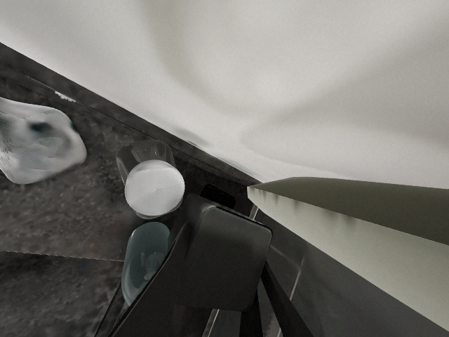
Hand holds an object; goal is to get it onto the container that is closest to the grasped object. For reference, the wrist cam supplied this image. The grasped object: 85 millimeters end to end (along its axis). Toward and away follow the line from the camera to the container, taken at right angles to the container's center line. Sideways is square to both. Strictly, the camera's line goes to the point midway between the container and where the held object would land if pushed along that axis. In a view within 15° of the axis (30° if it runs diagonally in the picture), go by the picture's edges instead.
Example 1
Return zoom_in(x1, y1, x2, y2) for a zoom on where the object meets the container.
zoom_in(100, 147, 290, 337)
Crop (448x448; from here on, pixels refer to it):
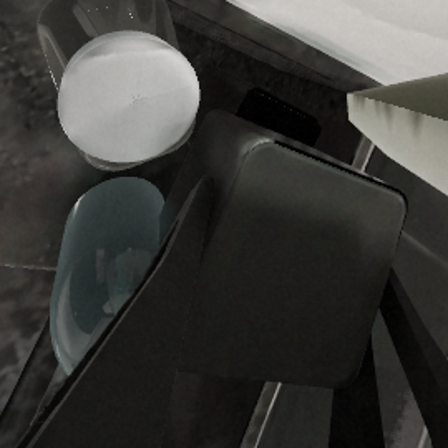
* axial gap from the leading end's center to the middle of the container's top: 30.5 mm
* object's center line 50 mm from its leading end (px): [270, 221]
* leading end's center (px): [240, 184]

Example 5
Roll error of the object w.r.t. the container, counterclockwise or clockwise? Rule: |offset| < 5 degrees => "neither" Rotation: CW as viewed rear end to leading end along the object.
neither
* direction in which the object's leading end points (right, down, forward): [-0.40, 0.06, 0.92]

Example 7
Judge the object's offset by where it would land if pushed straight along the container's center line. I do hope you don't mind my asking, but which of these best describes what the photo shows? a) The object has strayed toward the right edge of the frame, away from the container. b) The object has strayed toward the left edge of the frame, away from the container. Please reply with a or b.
b
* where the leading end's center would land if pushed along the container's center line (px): [223, 162]

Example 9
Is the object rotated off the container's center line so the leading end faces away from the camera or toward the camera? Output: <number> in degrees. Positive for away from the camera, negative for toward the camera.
+11

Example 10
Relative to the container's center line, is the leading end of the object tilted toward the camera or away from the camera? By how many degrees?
away, 11 degrees
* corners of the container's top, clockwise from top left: [259, 92], [323, 126], [285, 203], [212, 177]
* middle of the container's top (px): [272, 150]
